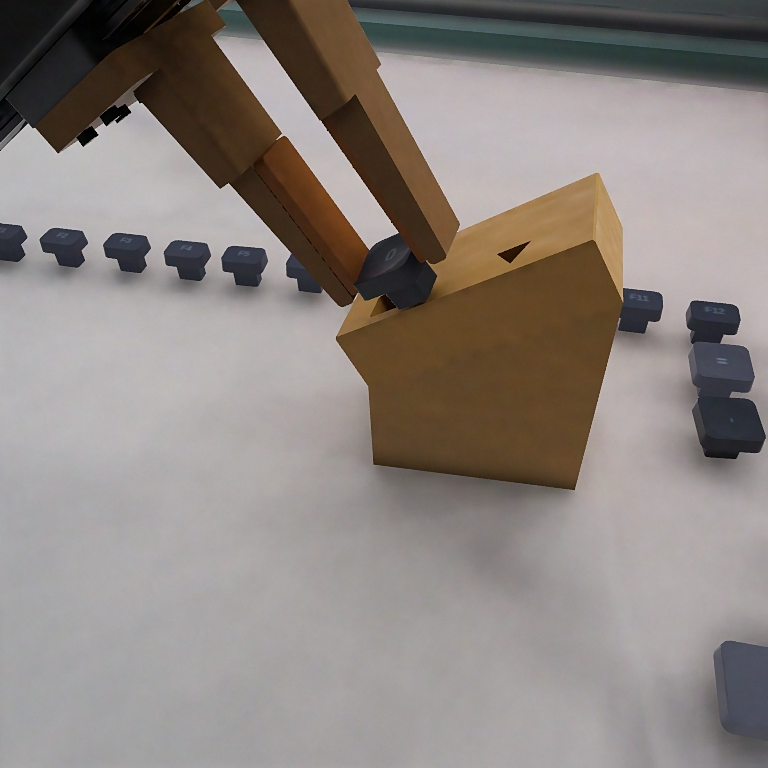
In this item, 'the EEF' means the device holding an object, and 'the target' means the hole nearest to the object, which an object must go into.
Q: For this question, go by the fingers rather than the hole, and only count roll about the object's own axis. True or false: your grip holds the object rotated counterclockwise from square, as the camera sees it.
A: False

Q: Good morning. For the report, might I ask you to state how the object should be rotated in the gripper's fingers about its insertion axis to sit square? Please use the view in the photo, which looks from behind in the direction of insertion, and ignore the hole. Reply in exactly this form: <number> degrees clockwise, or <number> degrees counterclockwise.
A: 7.3 degrees counterclockwise

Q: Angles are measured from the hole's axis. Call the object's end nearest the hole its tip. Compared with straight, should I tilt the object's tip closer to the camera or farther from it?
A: Closer to the camera.

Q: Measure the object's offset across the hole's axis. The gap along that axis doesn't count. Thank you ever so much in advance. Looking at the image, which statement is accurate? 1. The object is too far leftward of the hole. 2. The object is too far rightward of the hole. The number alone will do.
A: 2

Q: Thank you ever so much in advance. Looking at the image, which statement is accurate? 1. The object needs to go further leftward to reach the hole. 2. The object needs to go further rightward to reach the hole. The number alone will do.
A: 1

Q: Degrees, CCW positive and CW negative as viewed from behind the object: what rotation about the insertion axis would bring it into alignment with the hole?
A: 10.0°

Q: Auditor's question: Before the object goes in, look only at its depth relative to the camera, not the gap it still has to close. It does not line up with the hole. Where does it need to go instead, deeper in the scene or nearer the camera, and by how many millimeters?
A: Deeper in the scene, 8.0 mm

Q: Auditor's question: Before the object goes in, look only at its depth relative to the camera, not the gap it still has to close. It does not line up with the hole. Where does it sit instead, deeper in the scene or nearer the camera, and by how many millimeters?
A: Nearer the camera, 8.0 mm

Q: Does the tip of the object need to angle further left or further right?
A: Further left

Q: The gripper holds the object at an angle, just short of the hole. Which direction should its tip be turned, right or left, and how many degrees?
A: Left, 7.0 degrees

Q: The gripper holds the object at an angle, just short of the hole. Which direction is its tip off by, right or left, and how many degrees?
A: Right, 7.0 degrees
